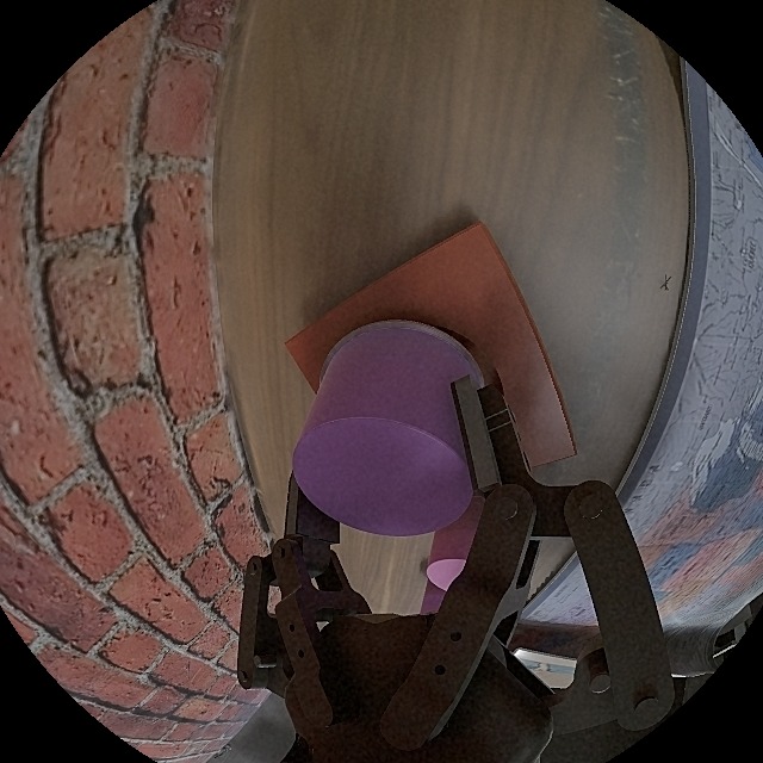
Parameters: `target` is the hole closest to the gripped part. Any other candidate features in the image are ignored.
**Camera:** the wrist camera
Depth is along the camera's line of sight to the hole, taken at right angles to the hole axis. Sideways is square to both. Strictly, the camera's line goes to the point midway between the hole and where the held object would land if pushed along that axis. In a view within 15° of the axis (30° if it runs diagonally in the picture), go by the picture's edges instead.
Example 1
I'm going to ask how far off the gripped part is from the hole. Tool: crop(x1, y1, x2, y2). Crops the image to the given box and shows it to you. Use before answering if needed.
crop(250, 240, 550, 540)
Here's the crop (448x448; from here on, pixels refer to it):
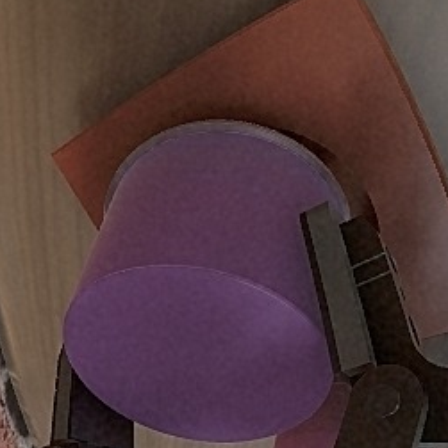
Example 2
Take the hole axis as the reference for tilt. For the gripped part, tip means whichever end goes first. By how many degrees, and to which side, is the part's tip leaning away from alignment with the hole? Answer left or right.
12 degrees, left
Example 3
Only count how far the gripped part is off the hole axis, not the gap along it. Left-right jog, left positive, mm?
-10 mm
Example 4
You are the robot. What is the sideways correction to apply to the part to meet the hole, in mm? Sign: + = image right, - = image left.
+10 mm
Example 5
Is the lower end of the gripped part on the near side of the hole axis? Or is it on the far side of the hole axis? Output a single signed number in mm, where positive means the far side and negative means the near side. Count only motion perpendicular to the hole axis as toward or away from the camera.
-3
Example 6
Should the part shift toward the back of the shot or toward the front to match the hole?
Toward the back
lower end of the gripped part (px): (225, 237)
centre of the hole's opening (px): (260, 241)
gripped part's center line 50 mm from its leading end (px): (194, 365)
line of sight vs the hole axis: 33°
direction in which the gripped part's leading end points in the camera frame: [0.18, -0.52, 0.84]
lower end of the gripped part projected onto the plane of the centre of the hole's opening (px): (239, 218)
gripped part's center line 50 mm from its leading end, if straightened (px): (149, 344)
